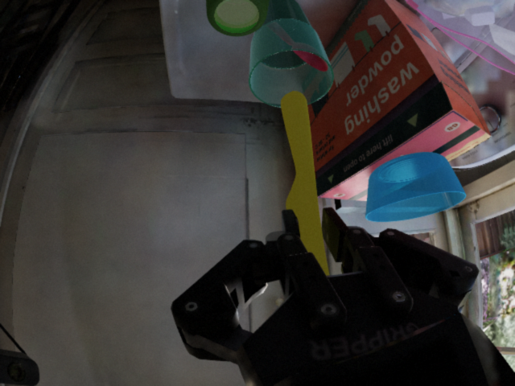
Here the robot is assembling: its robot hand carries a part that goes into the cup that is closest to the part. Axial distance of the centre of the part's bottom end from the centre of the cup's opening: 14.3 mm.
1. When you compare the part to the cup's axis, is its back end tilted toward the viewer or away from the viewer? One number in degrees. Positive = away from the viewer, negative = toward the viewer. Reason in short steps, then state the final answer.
Leading end at (293, 91)
50 mm back along its center line: (299, 130)
If it were straight, that would be at (299, 133)
The difference has a component of 2.4 px toward the viewer
At about 0.62 px/mm, that's 2.4 / 0.62 = 3.9 mm
Its back end leans asin(3.9 / 50) = 4° that way, so its leading end points away from the viewer
=> -4
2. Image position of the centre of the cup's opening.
(291, 81)
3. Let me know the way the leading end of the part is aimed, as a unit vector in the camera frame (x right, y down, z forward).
[-0.02, -0.91, 0.41]
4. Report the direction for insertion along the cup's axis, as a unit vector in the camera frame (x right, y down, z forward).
[-0.03, -0.94, 0.34]
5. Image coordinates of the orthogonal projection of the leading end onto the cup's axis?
(293, 91)
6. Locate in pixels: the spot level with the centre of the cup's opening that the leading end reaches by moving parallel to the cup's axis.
(291, 81)
